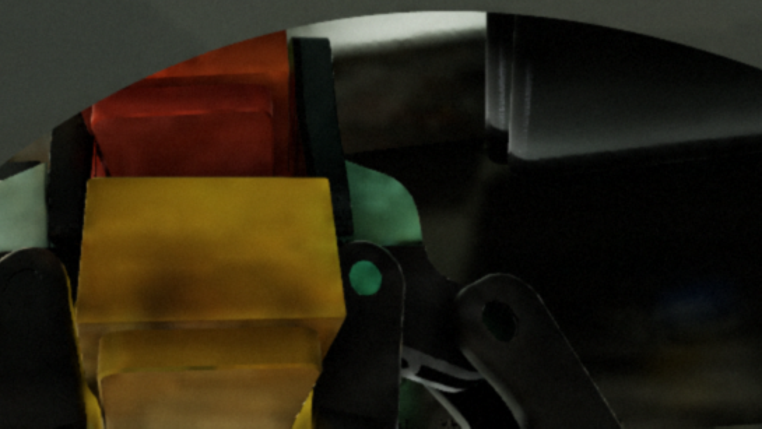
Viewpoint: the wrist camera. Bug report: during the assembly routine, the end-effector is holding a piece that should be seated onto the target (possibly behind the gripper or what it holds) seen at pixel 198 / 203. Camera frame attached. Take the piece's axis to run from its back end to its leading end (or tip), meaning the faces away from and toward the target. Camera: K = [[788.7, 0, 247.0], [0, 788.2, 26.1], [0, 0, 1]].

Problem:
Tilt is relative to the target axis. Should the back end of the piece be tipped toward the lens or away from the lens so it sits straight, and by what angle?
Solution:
Away from the lens, 2°
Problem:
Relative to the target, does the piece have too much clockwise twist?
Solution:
Yes.
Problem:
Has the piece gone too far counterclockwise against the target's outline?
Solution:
No
